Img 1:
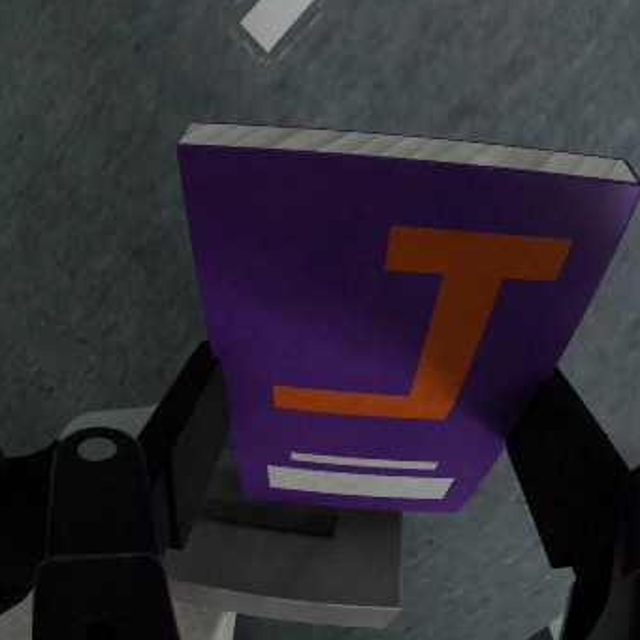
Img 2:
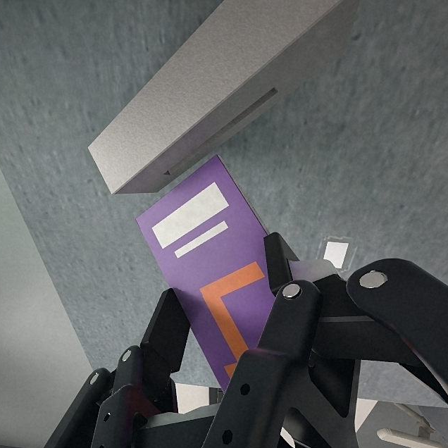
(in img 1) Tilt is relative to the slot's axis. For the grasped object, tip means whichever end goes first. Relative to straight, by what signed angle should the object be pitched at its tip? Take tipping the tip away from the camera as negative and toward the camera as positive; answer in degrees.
+4°
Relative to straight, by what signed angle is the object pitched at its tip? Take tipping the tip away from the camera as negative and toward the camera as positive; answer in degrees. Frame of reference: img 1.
-4°
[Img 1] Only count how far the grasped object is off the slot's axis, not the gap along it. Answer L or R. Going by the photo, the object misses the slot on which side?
R
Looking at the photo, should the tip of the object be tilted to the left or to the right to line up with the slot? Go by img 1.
To the left.
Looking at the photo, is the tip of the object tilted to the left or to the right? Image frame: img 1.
To the right.
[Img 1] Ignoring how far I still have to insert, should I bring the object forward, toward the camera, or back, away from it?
I should bring it forward.
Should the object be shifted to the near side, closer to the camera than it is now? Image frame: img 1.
Yes
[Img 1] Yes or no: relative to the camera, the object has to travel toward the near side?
Yes
